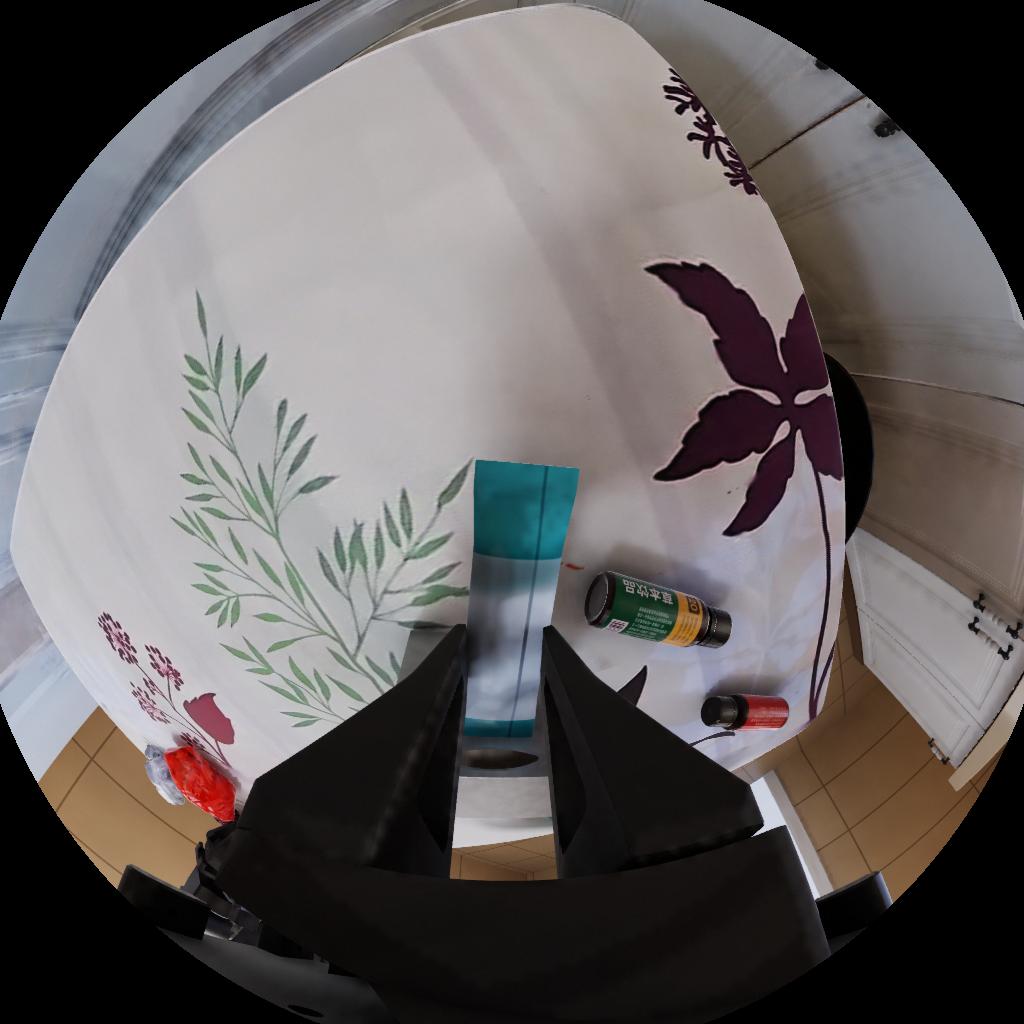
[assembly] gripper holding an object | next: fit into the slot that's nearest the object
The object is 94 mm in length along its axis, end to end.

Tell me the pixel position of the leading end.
(495, 736)

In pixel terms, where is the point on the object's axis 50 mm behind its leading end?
(510, 620)

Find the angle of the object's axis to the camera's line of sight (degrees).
40°

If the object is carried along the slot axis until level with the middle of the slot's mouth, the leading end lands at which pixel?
(495, 737)

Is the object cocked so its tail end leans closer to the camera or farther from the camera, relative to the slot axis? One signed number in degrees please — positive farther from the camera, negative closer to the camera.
4

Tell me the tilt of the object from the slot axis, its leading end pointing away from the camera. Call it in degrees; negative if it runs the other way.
-4

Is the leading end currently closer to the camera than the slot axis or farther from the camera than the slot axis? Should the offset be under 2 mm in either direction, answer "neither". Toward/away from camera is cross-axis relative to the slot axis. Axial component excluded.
Farther

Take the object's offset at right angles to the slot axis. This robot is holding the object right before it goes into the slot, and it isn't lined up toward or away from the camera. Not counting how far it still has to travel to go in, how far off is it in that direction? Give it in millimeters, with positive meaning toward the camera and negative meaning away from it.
-9.5 mm
